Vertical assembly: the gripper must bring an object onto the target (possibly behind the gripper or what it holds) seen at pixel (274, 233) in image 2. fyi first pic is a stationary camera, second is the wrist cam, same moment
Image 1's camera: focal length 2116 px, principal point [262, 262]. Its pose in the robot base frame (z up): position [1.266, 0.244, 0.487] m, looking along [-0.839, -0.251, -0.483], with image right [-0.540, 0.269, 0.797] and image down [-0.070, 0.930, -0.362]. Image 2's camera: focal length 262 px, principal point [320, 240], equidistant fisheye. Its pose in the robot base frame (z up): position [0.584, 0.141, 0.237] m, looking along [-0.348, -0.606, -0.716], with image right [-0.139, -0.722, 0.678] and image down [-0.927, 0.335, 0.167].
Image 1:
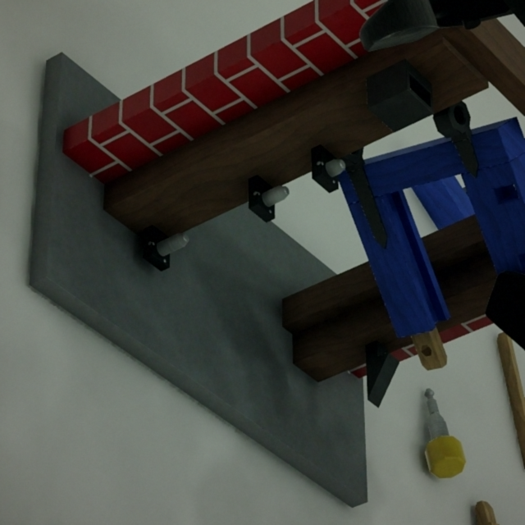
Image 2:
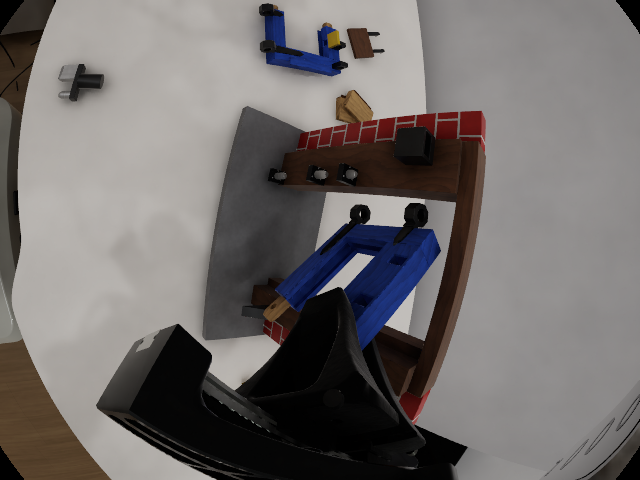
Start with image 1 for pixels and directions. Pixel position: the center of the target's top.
[221, 285]

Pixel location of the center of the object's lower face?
[376, 249]

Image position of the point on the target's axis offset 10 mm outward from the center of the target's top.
[239, 277]

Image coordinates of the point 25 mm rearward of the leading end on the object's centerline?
[424, 238]

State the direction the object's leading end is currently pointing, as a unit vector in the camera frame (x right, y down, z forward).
[-0.74, 0.19, 0.64]

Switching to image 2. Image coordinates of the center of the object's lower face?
[317, 262]

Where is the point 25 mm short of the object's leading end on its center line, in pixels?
[336, 268]

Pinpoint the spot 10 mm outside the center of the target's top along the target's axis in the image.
[280, 234]

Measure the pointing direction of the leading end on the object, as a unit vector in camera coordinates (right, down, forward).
[-0.50, -0.09, 0.86]

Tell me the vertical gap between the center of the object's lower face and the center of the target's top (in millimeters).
73.1

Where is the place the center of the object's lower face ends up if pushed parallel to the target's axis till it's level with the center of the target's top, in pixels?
[265, 244]

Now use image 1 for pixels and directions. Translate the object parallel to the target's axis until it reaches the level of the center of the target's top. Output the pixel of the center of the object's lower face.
[237, 311]

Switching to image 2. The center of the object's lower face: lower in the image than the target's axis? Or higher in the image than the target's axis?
Lower

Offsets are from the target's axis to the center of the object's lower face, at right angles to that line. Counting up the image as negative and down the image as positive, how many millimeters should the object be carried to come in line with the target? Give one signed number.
-12.7 mm

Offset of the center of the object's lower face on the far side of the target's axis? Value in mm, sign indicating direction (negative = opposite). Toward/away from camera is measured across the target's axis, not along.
-5.4

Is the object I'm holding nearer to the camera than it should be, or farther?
It's nearer than it should be.

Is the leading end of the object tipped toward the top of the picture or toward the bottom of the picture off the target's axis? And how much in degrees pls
1° down

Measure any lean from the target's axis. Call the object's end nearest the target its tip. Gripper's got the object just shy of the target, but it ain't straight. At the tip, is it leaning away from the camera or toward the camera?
Away

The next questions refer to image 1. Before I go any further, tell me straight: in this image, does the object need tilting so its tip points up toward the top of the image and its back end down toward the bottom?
No

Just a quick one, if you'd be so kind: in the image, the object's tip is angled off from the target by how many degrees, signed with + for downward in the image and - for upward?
-8°

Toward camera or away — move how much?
4.0 mm toward the camera.

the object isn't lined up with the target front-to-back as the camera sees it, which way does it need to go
forward, toward the camera
